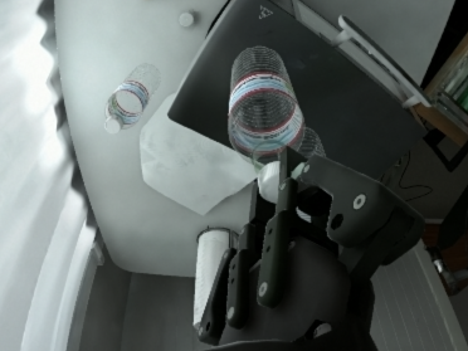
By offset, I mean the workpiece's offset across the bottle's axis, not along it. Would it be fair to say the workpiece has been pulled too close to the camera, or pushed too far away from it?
pulled

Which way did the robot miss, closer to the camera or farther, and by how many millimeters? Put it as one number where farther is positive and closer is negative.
-1.9 mm

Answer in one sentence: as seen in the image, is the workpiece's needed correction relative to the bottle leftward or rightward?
Its needed correction is leftward.
